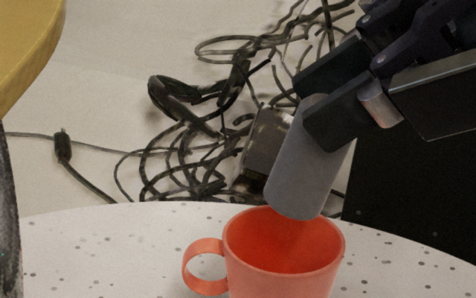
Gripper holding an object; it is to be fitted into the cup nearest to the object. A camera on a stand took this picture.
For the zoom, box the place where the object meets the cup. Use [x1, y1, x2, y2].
[180, 68, 410, 298]
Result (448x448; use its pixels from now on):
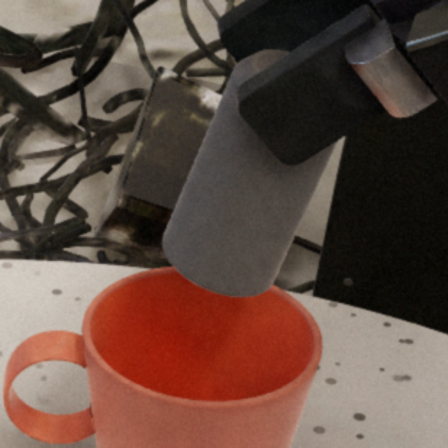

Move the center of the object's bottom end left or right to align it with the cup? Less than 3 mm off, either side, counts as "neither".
neither

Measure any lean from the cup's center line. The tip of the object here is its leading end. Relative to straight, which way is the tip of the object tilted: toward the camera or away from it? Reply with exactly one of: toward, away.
toward

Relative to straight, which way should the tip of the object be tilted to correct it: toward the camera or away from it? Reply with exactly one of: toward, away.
away

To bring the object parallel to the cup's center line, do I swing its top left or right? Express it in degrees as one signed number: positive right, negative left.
-15

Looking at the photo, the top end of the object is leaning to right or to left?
right

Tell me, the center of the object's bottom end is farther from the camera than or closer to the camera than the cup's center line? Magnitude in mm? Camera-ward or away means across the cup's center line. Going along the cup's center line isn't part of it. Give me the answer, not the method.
Closer, 1.8 mm
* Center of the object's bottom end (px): (215, 265)
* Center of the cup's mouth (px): (202, 332)
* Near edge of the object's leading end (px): (212, 296)
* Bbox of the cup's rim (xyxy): [90, 269, 315, 399]
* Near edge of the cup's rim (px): (195, 399)
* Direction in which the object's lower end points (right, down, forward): [-0.33, 0.81, 0.48]

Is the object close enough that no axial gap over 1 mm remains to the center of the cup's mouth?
No
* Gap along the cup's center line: 20.4 mm
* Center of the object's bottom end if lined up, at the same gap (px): (209, 261)
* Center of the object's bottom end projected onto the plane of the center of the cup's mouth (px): (207, 337)
